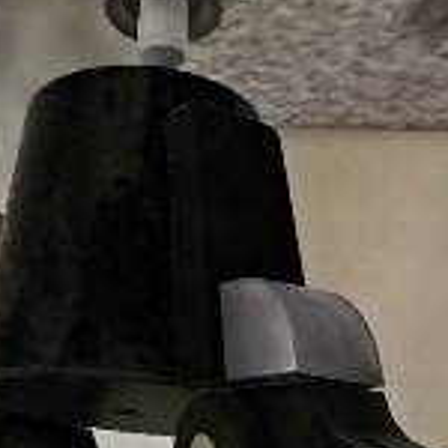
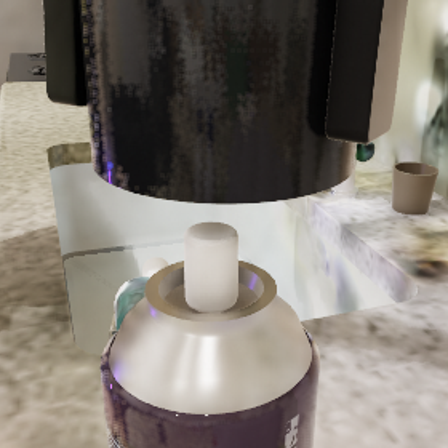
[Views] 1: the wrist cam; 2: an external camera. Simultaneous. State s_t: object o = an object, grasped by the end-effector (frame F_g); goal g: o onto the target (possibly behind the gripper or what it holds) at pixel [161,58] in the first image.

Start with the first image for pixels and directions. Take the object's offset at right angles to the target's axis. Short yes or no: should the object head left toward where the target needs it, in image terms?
No

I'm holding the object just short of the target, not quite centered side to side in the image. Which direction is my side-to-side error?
Leftward.

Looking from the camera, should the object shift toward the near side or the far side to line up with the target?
Near side

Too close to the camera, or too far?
Too far.
